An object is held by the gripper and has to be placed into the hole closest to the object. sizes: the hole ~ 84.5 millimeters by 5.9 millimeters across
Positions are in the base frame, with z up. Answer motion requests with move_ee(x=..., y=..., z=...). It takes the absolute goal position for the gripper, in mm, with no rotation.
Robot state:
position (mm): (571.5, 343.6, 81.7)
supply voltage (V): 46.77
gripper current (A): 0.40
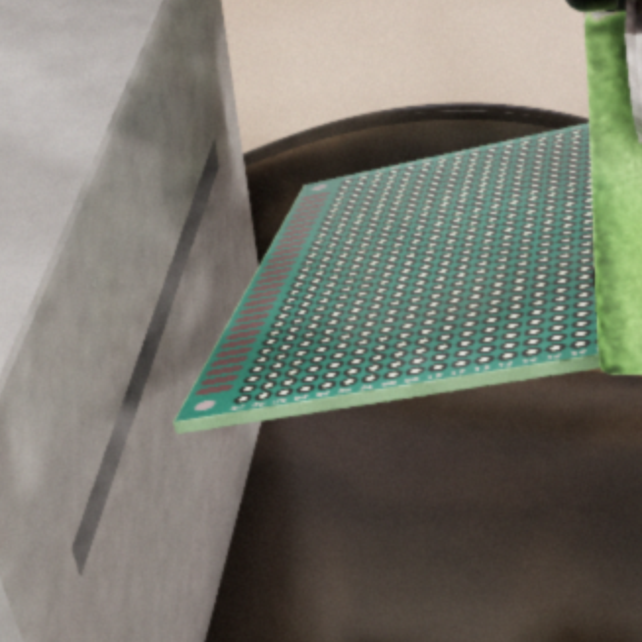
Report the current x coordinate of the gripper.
571.5
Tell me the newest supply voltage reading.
46.77 V
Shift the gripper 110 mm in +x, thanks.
move_ee(x=681.5, y=343.6, z=81.7)
